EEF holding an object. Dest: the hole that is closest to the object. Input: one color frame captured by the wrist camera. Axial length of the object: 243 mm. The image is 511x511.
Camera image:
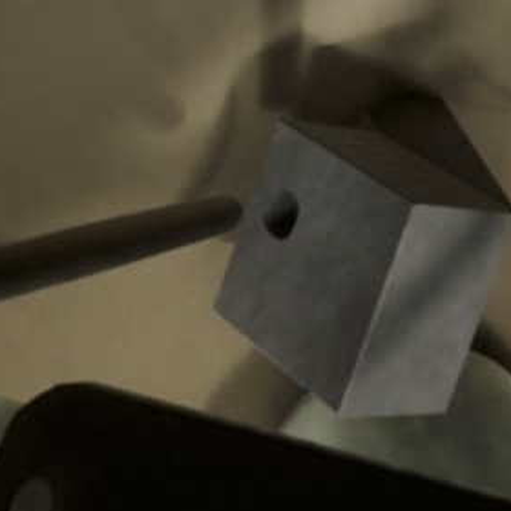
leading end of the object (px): (225, 212)
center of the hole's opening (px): (280, 213)
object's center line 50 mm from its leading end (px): (148, 233)
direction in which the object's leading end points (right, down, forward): [0.15, 0.08, 0.99]
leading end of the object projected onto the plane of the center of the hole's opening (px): (259, 215)
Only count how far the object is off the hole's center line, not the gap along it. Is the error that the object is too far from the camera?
Yes
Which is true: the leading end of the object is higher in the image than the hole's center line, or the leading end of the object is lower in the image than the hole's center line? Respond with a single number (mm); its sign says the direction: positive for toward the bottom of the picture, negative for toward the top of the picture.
+0.8
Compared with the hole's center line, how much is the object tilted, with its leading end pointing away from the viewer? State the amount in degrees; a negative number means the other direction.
+36
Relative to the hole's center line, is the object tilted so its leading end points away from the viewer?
yes
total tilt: 36 degrees
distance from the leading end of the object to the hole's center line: 6.9 mm
